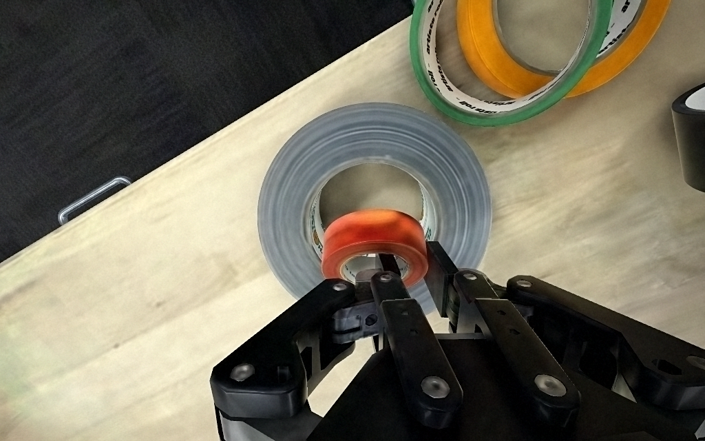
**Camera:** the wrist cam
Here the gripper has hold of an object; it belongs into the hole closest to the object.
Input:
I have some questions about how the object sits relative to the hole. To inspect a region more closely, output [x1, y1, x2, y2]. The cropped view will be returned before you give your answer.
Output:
[310, 60, 570, 320]
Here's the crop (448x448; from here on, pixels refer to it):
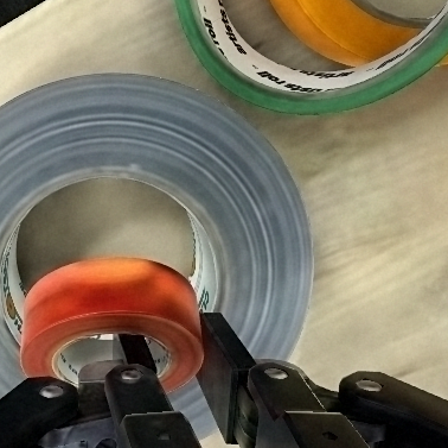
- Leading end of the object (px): (110, 311)
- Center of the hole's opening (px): (107, 288)
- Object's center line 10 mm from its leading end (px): (111, 338)
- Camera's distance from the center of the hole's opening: 19.2 cm
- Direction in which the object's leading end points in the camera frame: [-0.01, -0.78, 0.62]
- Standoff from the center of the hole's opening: 18.5 mm
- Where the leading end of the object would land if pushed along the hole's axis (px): (108, 290)

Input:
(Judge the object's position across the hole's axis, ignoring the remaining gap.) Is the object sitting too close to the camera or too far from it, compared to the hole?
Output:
Too far

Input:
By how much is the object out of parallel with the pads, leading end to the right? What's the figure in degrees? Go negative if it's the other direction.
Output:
0

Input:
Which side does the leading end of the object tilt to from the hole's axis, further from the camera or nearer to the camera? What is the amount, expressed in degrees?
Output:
33° nearer

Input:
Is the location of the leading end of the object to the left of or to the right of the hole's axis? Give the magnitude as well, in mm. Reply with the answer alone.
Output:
0.3 mm right
